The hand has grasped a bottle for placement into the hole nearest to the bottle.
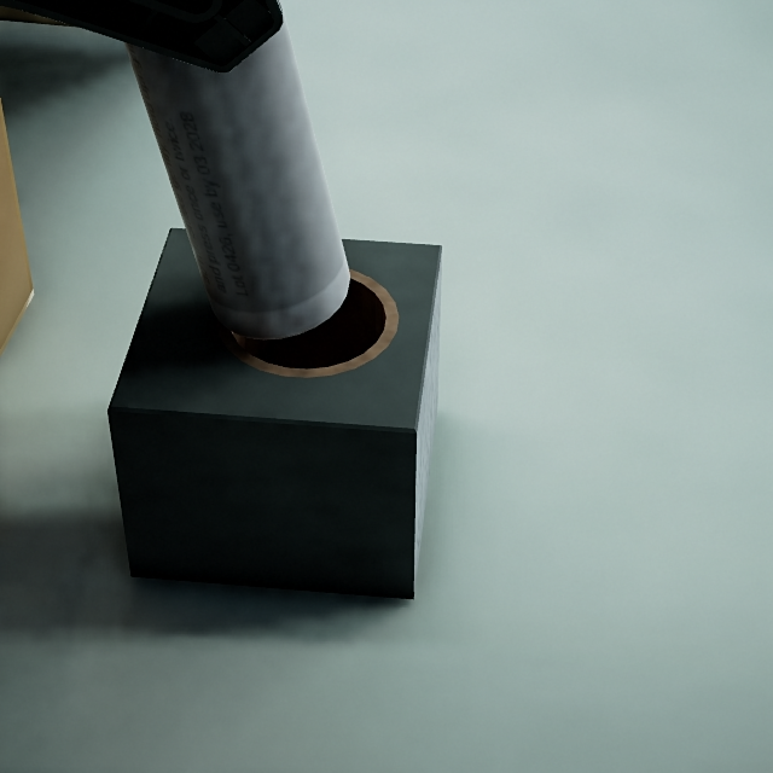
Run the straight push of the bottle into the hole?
Not yet. Swing the bottle's rear end 10.5° right, pivoting on its lower end. Move the bottle 5 mm right and 4 mm closer to the camera. Then slide it straight in.
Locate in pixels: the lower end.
(283, 297)
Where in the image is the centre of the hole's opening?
(308, 318)
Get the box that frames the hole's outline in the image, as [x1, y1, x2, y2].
[229, 270, 386, 369]
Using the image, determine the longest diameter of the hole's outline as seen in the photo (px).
157 px
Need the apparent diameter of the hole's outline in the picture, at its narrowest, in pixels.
98 px
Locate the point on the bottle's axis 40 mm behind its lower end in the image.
(233, 126)
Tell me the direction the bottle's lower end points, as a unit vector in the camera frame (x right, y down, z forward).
[0.18, 0.72, 0.67]
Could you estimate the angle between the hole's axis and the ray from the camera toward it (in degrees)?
51.2°
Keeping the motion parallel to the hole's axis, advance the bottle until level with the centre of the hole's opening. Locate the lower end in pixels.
(283, 306)
